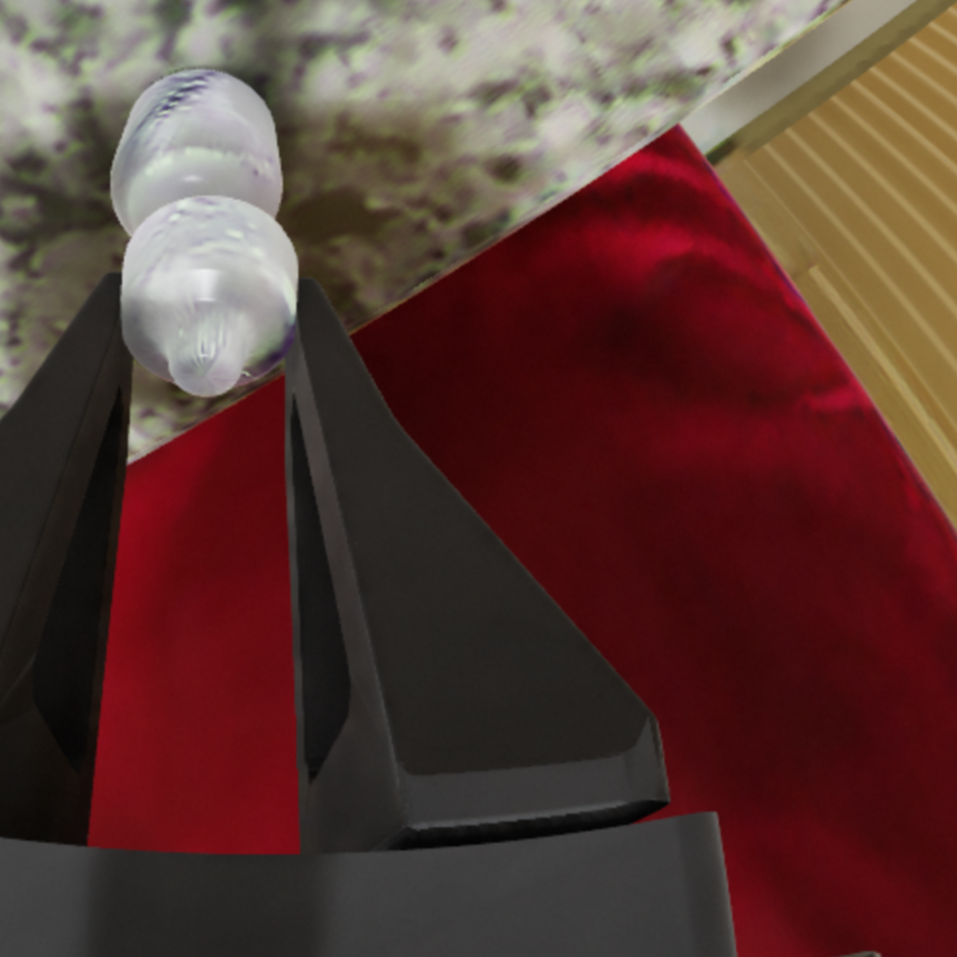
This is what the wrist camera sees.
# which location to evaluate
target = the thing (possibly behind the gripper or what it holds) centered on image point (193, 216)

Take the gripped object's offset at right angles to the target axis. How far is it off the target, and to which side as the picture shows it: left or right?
3.2 mm to the right
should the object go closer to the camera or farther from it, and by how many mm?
farther from the camera, 9.7 mm
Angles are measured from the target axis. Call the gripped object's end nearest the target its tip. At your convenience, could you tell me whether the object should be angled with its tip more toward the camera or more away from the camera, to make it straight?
Away
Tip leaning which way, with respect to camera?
Toward the camera.
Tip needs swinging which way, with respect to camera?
Away from the camera.
